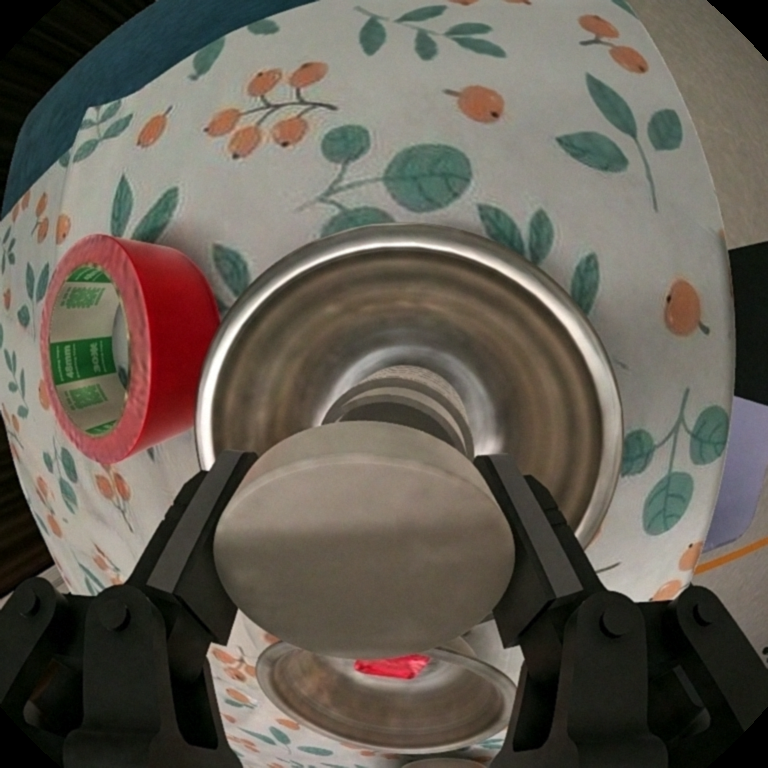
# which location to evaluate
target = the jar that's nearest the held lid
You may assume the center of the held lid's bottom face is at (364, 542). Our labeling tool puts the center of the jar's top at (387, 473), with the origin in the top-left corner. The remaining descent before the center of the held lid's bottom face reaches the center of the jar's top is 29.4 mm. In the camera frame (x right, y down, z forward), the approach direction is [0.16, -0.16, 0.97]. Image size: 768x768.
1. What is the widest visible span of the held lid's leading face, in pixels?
260
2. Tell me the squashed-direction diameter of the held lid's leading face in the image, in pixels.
198
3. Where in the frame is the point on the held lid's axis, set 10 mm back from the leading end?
(363, 580)
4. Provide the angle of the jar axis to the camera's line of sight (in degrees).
26
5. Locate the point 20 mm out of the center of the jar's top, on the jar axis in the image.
(372, 510)
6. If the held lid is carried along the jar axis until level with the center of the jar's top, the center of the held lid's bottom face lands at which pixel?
(388, 480)
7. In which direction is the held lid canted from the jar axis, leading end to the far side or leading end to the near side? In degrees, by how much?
3° to the near side
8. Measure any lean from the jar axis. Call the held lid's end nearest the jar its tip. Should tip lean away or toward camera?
away
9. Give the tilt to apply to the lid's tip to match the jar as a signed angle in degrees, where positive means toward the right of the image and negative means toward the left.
+13°
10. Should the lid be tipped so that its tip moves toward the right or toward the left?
Its tip should move toward the right.
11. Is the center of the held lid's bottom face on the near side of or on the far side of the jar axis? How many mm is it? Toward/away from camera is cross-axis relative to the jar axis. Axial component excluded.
1.7 mm to the far side
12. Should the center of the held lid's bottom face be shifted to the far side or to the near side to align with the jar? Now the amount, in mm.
1.7 mm to the near side
